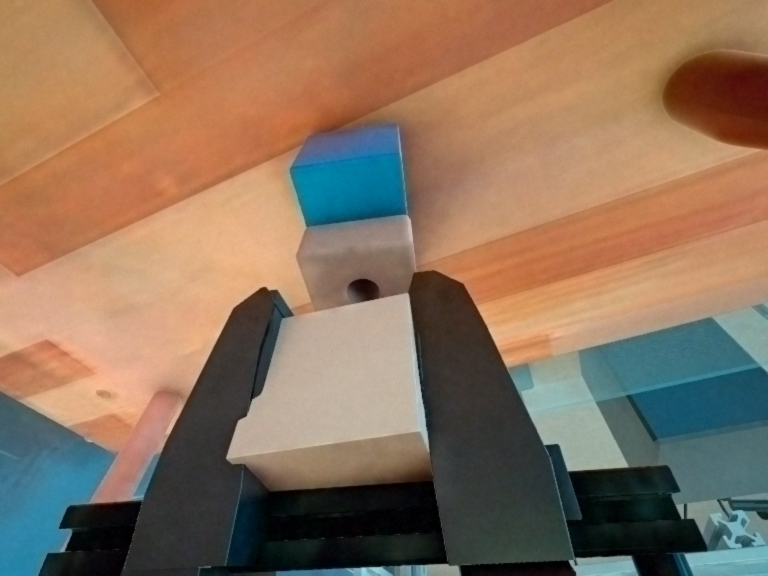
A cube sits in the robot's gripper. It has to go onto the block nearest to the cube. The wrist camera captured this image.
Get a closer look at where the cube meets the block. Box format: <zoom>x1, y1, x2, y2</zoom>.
<zoom>190, 220, 530, 560</zoom>
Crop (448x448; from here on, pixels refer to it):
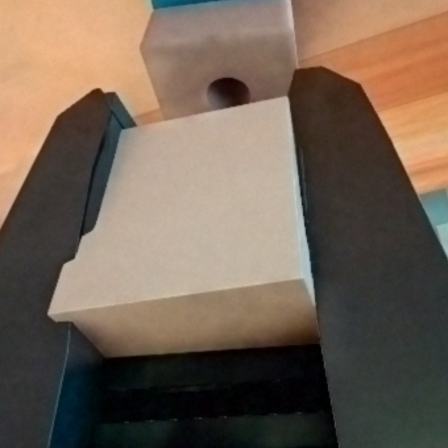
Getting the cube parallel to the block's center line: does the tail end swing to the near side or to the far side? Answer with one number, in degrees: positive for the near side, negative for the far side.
1
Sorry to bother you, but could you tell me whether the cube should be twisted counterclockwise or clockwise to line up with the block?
Clockwise
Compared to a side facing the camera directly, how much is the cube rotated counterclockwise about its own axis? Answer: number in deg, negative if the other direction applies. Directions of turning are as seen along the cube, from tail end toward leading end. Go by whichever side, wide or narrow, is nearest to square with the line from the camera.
20
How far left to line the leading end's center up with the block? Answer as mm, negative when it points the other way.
0
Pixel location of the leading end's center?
(221, 173)
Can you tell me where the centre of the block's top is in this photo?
(227, 95)
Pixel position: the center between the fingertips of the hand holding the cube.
(220, 121)
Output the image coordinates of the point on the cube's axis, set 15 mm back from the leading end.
(216, 252)
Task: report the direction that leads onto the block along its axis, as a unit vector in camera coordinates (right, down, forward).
[0.01, -0.63, 0.78]
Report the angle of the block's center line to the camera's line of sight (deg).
40
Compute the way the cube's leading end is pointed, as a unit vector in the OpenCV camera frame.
[-0.01, -0.65, 0.76]
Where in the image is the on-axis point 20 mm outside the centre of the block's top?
(221, 168)
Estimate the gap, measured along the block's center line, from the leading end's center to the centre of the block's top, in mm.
21
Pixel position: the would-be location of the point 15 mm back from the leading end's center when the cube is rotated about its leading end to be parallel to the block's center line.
(215, 250)
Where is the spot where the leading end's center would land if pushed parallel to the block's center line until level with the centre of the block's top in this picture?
(227, 95)
